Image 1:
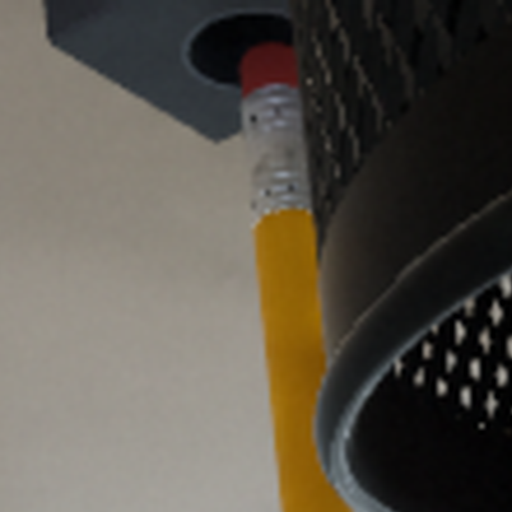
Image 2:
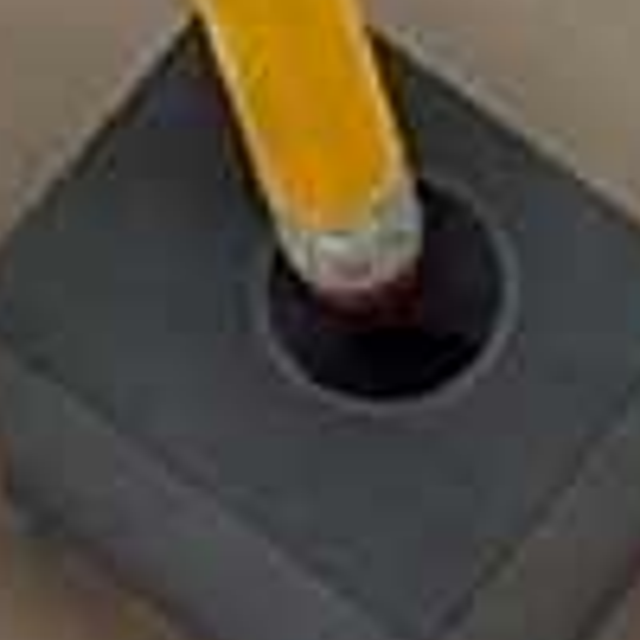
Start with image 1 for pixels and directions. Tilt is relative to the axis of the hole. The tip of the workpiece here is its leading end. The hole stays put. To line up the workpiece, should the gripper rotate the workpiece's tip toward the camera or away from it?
Rotate the tip 3.6° toward the camera.
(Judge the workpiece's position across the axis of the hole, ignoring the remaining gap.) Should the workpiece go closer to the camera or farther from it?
Farther
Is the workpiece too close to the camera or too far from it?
Too close
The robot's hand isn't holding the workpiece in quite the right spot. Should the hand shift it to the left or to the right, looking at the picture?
It should shift it to the left.
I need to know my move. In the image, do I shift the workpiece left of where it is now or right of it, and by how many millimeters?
Left of it, 2.0 mm
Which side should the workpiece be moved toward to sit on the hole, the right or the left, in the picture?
left
